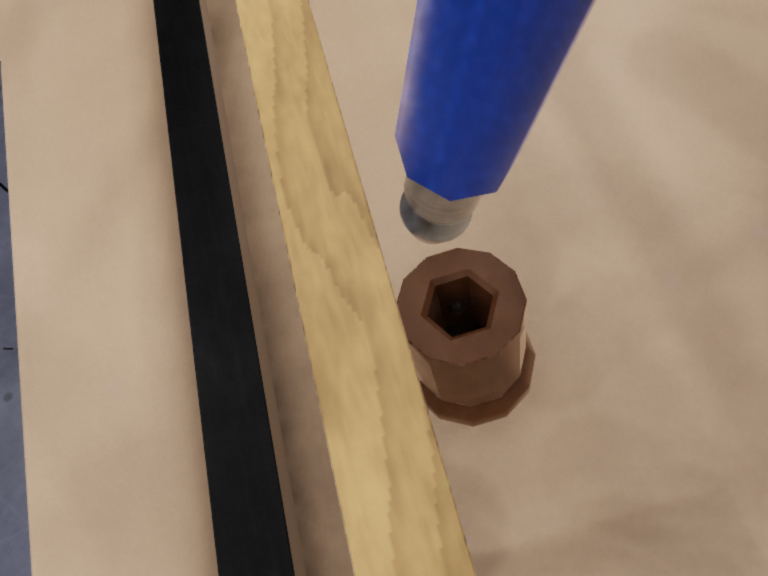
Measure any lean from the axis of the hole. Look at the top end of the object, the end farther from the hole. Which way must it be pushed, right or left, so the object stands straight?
Left
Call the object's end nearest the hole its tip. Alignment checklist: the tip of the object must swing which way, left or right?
right
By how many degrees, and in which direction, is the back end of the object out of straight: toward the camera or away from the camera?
9°, toward the camera
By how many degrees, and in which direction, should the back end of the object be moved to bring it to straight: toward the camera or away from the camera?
9°, away from the camera
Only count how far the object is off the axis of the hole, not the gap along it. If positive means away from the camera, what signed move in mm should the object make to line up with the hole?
+2.2 mm
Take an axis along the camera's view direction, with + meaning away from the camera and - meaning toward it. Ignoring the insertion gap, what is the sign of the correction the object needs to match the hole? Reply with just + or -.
+
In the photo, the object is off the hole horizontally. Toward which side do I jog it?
The right side
